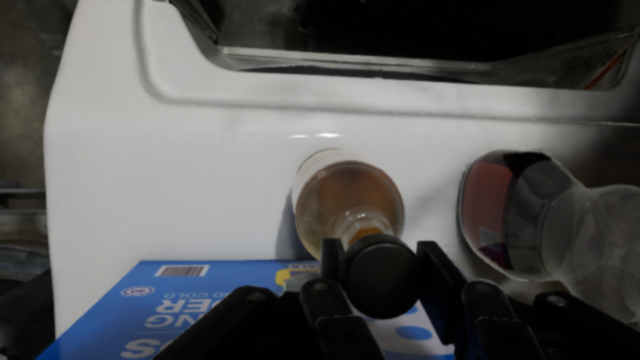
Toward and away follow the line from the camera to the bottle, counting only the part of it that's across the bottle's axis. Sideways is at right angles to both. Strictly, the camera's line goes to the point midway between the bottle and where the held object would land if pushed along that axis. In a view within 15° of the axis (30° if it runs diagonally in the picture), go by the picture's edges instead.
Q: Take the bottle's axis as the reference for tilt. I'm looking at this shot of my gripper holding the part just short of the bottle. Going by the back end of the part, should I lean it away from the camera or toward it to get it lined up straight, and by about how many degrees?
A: Away from the camera, 5°
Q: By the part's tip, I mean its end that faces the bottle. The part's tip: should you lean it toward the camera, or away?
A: toward
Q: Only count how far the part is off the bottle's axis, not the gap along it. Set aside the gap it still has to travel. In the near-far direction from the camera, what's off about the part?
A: It's too near the camera.
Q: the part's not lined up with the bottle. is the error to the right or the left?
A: to the left
